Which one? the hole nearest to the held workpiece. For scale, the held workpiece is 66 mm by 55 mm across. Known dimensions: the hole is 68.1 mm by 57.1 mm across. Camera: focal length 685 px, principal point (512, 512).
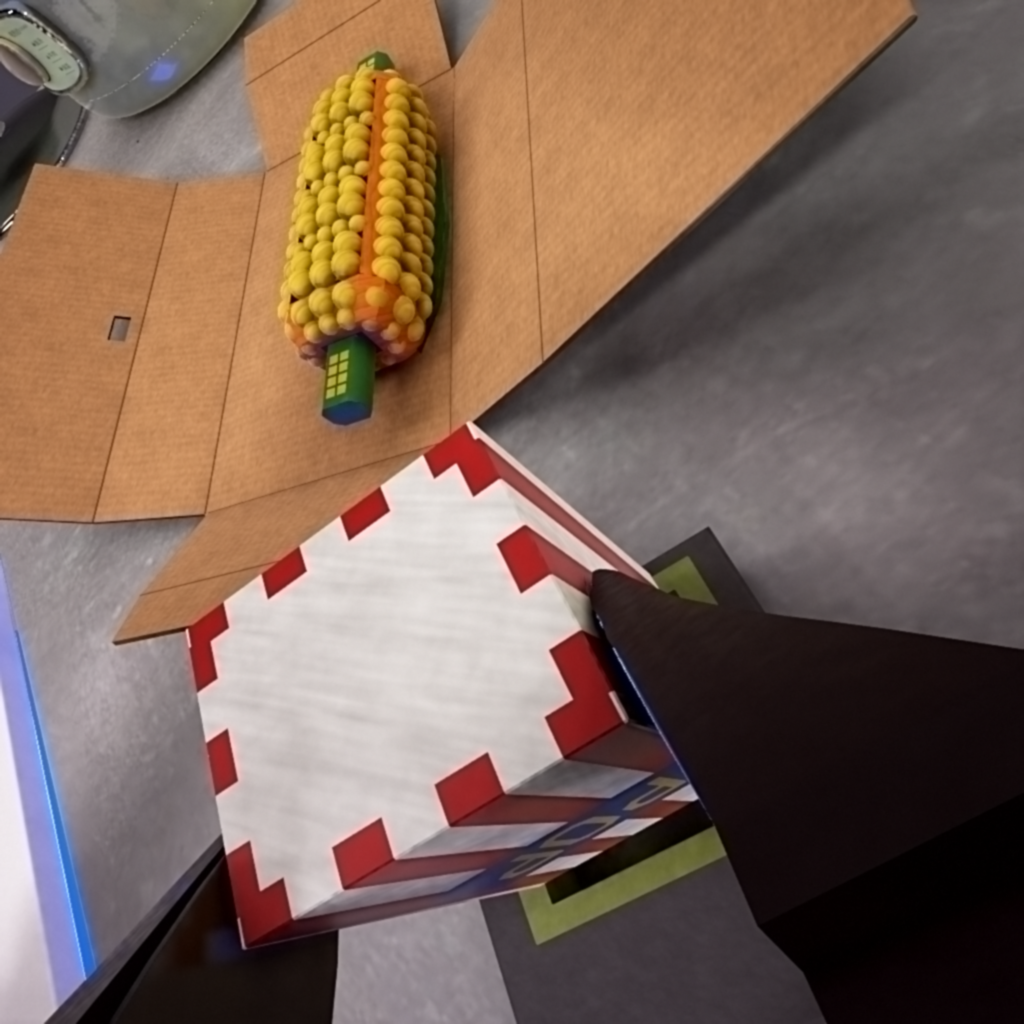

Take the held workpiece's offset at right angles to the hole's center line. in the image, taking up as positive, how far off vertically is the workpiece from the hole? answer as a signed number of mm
+2.7 mm
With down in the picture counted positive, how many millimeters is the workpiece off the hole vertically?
-2.7 mm
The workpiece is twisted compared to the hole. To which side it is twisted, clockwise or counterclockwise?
Counterclockwise
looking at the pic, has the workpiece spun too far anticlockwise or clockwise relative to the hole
anticlockwise
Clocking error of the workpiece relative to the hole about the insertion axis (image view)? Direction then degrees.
CCW 2 deg
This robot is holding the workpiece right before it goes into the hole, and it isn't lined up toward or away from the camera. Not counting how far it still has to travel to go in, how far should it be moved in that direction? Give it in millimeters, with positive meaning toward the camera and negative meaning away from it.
+3.9 mm
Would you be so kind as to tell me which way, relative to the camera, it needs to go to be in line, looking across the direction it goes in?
Toward the camera
